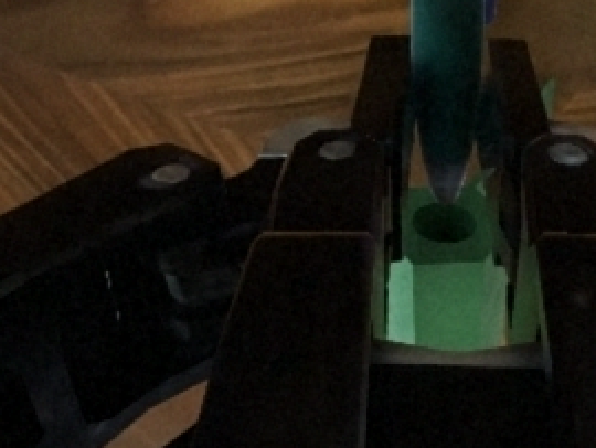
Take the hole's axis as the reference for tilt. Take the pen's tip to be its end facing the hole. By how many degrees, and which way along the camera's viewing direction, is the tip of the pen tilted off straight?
7° away from the camera
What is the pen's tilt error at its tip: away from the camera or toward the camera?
The tip is off by 7° away from the camera.
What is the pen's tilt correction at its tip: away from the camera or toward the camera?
The tip needs 7° toward the camera.
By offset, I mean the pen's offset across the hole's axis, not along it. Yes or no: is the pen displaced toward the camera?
Yes
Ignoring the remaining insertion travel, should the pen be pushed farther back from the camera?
Yes.
